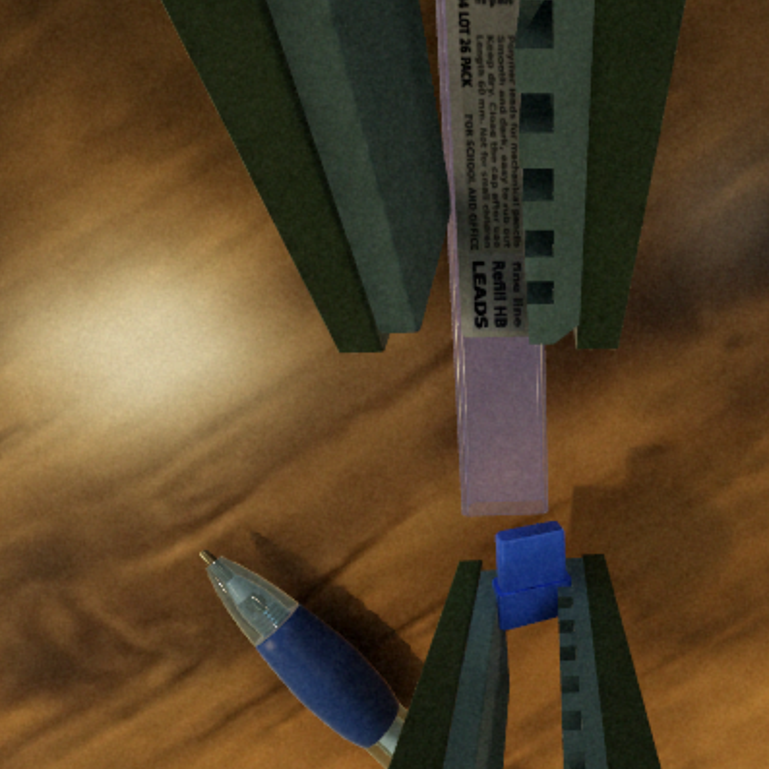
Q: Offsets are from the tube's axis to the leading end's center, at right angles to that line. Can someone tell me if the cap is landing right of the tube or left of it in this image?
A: It's landing right of it.
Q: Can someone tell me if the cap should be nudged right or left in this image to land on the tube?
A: It should be nudged left.
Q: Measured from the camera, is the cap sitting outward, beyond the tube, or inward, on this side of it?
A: Outward
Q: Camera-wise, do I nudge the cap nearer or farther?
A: nearer
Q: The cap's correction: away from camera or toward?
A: Toward the camera.
